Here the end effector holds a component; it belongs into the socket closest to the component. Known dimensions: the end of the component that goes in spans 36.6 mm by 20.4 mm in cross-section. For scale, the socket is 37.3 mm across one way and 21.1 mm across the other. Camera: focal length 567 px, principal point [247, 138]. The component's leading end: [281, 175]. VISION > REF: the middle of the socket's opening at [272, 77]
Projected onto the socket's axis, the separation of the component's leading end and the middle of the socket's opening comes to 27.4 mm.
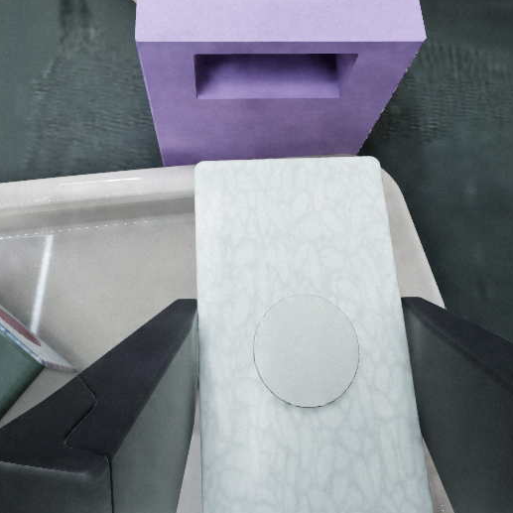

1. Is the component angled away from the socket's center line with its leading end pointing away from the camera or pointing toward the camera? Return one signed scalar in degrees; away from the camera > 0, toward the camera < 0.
-1

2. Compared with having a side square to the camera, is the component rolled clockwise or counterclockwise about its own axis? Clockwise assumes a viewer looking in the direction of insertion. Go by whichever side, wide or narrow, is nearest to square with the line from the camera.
clockwise

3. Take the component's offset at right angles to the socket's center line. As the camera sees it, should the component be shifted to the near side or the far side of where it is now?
the far side

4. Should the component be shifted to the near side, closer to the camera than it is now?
No

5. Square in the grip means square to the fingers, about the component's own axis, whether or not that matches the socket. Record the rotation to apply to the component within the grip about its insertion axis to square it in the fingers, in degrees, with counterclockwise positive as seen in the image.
+4°

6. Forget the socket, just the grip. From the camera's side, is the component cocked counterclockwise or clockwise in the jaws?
clockwise

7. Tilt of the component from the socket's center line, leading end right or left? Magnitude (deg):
left, 1°

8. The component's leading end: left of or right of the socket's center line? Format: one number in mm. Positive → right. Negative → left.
+0.6

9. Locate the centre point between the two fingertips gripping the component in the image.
[288, 326]

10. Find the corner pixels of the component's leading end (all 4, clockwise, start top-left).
[194, 159], [379, 154], [353, 188], [195, 192]

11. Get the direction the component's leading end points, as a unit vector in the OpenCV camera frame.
[-0.05, -0.92, 0.40]

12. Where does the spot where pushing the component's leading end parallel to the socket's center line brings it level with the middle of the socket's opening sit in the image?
[274, 63]
